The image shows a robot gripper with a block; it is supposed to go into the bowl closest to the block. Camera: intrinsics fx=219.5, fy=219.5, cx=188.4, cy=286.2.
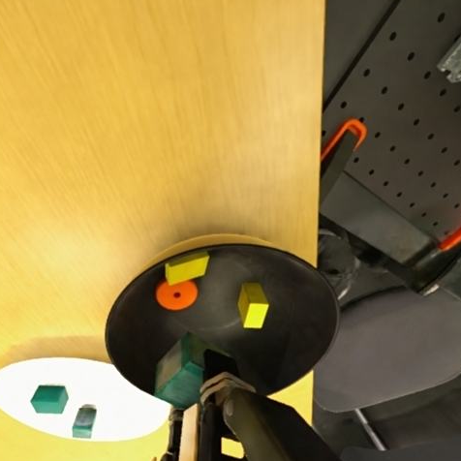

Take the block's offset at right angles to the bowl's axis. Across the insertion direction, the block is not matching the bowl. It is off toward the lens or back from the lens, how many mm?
Toward the lens, 3.8 mm.
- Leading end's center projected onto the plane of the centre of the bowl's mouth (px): [192, 349]
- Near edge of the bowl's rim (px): [214, 249]
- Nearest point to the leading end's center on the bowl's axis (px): [223, 358]
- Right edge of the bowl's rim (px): [333, 335]
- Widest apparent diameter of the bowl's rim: 228 px
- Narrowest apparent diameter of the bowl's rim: 153 px
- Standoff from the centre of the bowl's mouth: 9.2 mm

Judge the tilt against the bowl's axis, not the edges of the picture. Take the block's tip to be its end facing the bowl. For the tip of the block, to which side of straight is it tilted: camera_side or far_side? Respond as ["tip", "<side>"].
["tip", "far_side"]
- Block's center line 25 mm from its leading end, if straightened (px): [195, 392]
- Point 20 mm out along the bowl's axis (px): [226, 372]

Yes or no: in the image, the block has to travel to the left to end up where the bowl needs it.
No
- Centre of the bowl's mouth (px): [221, 348]
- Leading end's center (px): [193, 359]
